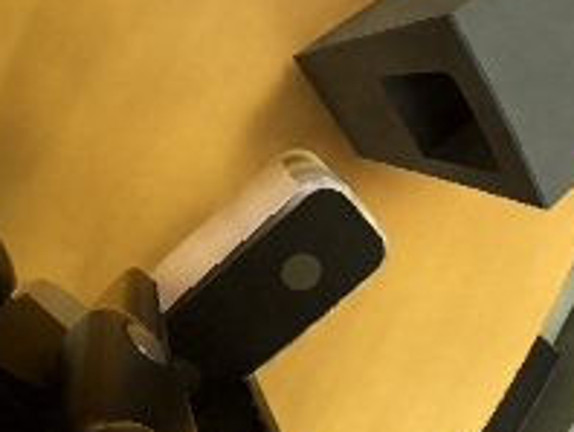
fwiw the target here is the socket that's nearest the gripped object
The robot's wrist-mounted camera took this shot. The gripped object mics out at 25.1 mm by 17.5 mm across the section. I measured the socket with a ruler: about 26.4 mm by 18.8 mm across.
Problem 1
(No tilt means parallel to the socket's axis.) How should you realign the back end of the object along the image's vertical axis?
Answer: Tilt it up
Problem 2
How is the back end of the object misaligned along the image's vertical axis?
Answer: Tilted down
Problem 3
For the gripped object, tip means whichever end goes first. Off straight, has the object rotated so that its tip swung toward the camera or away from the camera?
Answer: Toward the camera
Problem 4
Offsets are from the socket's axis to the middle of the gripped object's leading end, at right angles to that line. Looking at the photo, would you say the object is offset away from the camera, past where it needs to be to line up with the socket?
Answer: No
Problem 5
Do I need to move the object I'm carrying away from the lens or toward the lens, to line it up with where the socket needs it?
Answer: I need to move it away from the lens.
